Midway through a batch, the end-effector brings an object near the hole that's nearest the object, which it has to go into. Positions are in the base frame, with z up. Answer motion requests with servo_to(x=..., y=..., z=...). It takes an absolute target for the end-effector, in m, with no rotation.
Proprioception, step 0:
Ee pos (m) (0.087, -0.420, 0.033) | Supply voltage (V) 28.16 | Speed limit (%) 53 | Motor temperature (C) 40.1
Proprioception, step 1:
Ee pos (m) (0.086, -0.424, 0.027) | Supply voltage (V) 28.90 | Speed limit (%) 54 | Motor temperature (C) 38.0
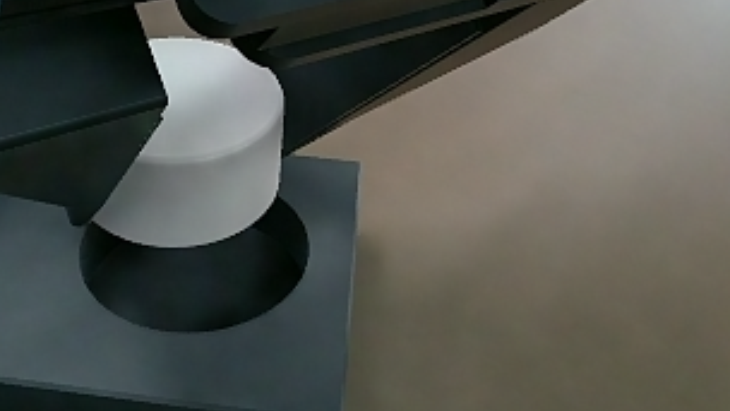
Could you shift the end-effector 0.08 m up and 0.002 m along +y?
servo_to(x=0.086, y=-0.422, z=0.107)
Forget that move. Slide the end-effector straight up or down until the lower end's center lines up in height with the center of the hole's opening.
servo_to(x=0.086, y=-0.424, z=0.022)
